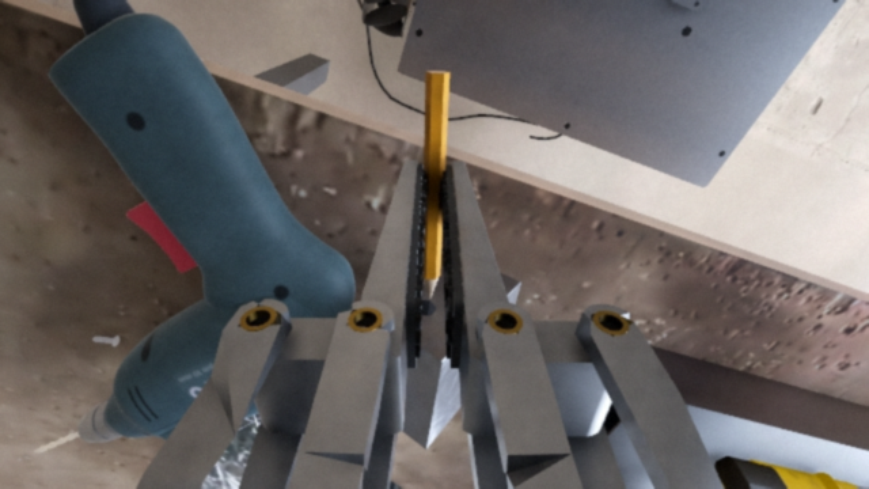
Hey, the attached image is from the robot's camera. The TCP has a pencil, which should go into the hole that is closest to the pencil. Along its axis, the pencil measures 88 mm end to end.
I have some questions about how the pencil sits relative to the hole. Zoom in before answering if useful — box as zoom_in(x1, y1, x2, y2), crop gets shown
zoom_in(360, 210, 500, 350)
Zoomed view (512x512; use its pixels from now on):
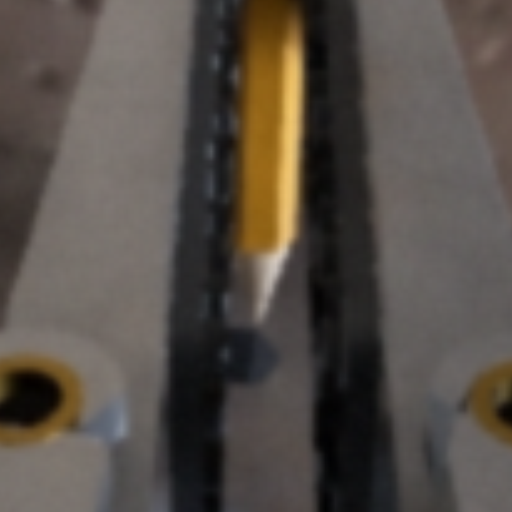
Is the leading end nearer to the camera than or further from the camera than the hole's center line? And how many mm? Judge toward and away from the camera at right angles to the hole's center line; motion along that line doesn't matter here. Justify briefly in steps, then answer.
Leading end at (256, 323), hole at (231, 354)
Gap along the axis ≈ 2.8 mm
Pushed straight in, it lands at (253, 343)
Its miss has a component of 14.7 px further from the camera
Scale that way ≈ 5.56 px/mm
Offset = 14.7 / 5.56 = 2.6 mm
Answer: further, 2.6 mm
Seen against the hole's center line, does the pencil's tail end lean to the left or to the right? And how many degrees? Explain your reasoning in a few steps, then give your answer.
Leading end at (256, 323)
30 mm back along its center line: (264, 91)
If it were straight, that would be at (290, 97)
The difference has a component of 25.9 px to the left
At about 9.58 px/mm, that's 25.9 / 9.58 = 2.7 mm
Its tail end leans asin(2.7 / 30) = 5° that way, so its leading end points to the right
Answer: left, 5 degrees
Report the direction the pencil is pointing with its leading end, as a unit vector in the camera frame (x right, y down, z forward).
[-0.03, 0.87, 0.48]
